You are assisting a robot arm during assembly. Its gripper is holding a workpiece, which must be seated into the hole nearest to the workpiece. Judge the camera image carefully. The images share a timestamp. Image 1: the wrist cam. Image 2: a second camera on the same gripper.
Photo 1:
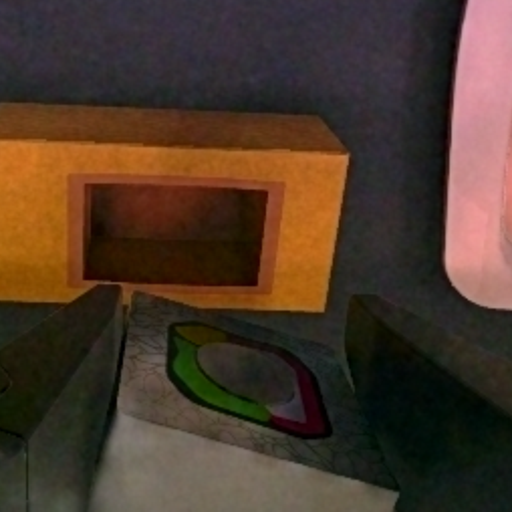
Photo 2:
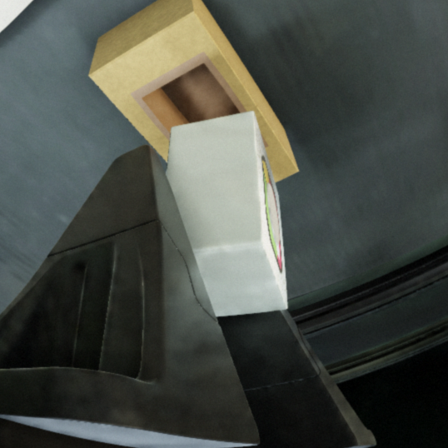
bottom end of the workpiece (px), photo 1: (215, 369)
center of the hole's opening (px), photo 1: (173, 236)
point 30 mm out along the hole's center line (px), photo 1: (179, 312)
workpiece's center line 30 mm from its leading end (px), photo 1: (229, 482)
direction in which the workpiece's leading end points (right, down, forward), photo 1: [0.03, -0.19, 0.98]
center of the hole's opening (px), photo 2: (203, 121)
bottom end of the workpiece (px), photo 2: (230, 163)
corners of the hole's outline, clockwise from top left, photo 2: (140, 98), (204, 62), (260, 142), (202, 170)
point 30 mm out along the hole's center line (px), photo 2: (211, 182)
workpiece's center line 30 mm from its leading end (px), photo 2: (231, 260)
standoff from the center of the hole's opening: 33.6 mm
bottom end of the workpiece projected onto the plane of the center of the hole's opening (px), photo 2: (217, 95)
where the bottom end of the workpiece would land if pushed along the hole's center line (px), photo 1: (200, 273)

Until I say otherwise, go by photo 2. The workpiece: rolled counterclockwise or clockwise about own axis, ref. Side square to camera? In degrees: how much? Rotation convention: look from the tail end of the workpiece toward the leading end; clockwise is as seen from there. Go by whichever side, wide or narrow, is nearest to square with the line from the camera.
counterclockwise, 13°

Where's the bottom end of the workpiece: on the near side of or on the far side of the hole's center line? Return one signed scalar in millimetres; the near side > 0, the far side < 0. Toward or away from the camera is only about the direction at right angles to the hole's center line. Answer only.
10.1

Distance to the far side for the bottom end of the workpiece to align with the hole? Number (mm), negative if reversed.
10.1

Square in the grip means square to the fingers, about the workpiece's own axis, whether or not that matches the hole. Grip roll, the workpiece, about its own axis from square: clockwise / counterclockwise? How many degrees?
clockwise, 15°

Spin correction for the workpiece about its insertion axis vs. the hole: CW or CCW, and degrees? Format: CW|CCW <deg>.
CCW 14

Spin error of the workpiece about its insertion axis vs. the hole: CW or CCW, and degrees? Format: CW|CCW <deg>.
CW 14

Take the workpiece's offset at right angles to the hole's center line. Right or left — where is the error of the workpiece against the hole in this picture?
Right

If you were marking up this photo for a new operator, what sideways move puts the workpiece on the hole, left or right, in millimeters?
Left, 6.0 mm

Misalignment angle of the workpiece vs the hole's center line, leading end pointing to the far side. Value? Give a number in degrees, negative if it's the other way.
-6

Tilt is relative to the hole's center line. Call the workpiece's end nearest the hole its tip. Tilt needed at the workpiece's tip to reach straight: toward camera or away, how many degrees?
Away, 6°

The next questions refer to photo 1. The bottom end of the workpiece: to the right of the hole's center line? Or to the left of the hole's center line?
right

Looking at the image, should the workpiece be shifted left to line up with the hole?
Yes
